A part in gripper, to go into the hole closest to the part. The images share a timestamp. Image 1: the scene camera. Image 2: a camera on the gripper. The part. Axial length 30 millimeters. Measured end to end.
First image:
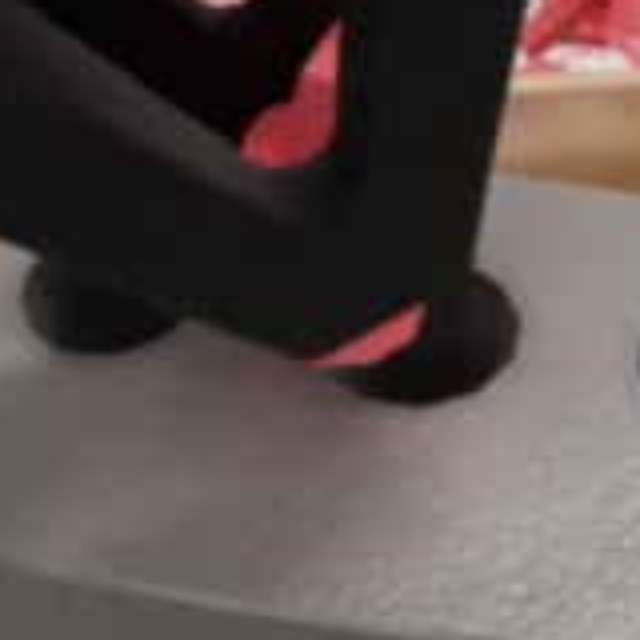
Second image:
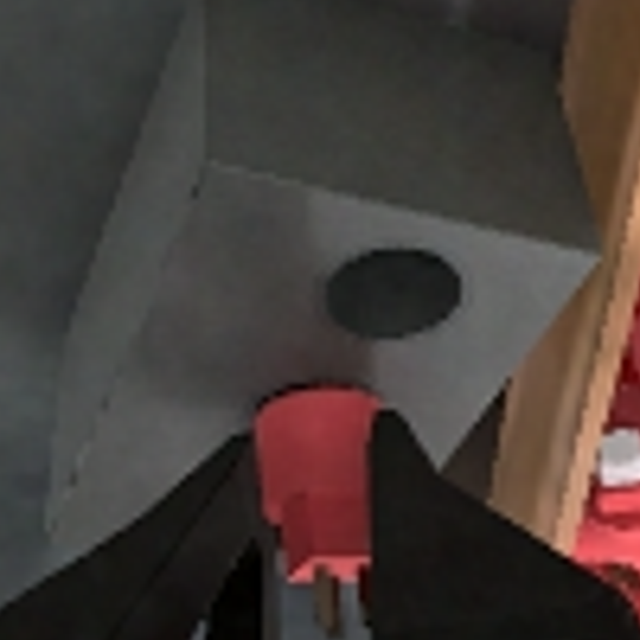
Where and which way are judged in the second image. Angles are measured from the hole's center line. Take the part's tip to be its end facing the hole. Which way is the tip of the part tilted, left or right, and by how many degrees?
Left, 2 degrees
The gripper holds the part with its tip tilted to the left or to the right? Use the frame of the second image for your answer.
The tip is tilted to the left.
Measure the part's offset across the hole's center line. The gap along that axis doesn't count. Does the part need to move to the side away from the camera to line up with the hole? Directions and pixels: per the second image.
Yes
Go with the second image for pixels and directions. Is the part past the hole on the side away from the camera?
No
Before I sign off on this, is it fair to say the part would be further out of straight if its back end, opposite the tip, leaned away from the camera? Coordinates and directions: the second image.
Yes
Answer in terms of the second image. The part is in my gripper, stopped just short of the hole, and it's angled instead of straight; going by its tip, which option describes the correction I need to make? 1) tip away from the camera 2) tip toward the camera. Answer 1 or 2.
1
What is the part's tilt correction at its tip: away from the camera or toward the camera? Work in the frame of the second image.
The tip needs 15° away from the camera.
